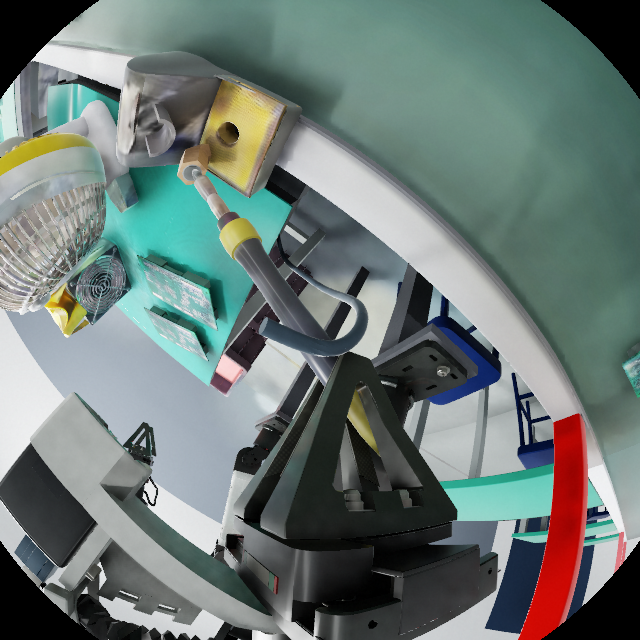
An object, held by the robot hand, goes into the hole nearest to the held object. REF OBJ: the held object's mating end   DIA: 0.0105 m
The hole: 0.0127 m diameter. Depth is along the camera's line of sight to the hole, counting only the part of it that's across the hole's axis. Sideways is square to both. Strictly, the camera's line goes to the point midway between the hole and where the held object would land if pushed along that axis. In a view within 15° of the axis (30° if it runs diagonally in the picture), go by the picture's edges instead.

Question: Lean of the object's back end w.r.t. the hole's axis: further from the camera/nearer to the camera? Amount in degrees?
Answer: further, 2°
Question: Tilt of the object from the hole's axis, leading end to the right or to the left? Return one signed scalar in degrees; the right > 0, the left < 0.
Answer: -22
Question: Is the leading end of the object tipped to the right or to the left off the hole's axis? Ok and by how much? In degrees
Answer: left, 22°
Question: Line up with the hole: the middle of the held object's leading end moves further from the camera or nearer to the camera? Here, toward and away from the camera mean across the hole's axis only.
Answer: further
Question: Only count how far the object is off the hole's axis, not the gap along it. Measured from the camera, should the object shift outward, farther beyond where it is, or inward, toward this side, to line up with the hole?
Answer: Outward
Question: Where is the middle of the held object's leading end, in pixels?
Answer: (193, 170)
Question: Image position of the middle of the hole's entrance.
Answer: (192, 173)
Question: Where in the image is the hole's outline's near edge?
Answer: (193, 165)
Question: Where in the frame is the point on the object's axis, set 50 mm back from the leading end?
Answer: (221, 210)
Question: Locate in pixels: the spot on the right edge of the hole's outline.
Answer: (200, 173)
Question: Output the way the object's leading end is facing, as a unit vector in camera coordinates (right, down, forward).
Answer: [-0.58, -0.79, 0.19]
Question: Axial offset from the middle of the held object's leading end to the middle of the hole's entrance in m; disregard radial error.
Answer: 0.0011 m
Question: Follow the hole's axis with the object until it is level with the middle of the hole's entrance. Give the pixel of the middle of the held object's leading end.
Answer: (193, 169)
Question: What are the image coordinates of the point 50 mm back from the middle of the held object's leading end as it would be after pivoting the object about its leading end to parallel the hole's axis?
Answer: (189, 211)
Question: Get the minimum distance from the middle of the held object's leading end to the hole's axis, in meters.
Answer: 0.0033 m
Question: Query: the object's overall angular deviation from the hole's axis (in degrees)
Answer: 22°
